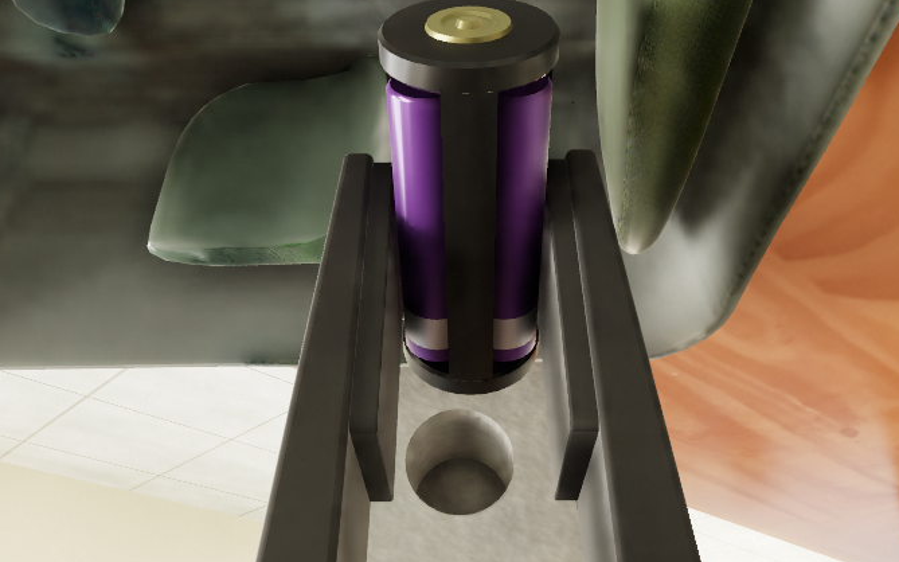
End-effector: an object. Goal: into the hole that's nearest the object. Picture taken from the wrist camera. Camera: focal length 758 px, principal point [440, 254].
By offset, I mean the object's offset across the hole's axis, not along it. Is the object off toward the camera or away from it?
toward

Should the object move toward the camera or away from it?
away

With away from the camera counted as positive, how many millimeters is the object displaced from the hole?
-2.0 mm

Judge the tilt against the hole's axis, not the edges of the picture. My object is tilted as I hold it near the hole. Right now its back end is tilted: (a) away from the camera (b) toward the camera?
a

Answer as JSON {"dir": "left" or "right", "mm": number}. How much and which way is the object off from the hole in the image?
{"dir": "right", "mm": 2.8}
